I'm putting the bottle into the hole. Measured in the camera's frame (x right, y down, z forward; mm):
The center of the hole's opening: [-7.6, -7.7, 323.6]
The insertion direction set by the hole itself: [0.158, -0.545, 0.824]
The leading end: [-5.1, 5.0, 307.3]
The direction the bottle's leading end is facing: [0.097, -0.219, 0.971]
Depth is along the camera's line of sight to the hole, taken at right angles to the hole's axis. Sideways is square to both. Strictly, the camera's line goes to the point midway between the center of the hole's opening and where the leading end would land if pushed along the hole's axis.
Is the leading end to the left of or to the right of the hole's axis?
Right

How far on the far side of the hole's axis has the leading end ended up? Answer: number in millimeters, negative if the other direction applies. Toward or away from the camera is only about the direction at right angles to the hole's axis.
0.1

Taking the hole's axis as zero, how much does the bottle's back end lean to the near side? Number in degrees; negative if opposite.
21
